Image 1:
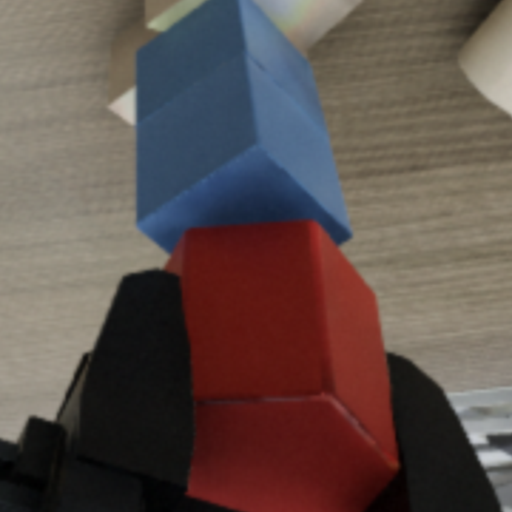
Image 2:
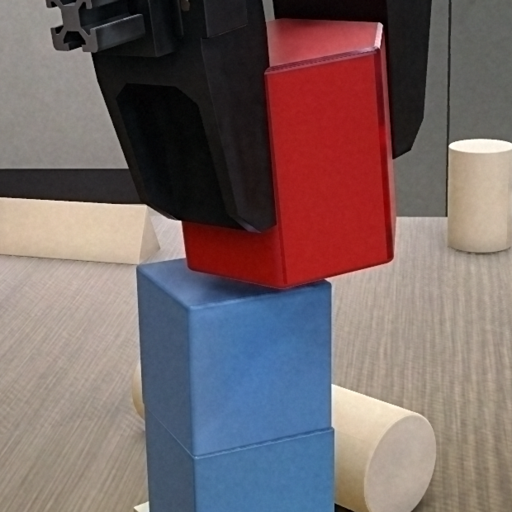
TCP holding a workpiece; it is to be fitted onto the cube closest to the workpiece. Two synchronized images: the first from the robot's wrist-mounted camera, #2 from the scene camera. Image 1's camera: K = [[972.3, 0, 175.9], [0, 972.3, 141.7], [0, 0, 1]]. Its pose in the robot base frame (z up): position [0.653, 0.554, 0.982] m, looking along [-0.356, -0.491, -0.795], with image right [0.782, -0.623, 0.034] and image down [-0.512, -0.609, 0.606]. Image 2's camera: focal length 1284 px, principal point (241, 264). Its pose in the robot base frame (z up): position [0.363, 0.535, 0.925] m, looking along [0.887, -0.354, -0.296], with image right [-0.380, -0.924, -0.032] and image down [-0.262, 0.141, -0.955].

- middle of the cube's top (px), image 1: (245, 233)
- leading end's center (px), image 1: (258, 301)
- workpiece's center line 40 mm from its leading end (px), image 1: (261, 480)
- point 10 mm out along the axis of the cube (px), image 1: (250, 271)
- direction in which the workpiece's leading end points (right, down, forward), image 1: [0.06, -0.57, 0.82]
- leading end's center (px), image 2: (294, 245)
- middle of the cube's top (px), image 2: (231, 272)
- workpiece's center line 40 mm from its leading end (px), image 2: (275, 43)
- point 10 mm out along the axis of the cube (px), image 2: (229, 223)
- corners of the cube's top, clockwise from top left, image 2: (133, 264), (268, 243), (334, 280), (187, 306)
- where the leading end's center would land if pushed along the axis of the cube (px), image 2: (295, 272)
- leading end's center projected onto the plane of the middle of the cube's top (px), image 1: (255, 280)

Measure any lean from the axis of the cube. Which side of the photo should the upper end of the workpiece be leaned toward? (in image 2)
The right.

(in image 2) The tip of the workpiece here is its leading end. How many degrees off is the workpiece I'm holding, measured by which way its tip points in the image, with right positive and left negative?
4.1°

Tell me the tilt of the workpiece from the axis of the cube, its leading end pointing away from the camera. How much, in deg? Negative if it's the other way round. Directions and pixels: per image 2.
4.3

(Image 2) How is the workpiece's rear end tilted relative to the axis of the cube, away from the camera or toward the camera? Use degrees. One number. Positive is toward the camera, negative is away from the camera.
4.3

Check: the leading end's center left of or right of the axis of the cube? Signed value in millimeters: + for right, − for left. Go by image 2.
12.7

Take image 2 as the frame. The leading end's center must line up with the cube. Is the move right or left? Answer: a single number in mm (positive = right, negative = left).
-12.7

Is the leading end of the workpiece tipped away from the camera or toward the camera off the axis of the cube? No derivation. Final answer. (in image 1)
away

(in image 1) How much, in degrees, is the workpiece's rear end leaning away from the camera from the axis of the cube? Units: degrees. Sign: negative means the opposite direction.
-3.5
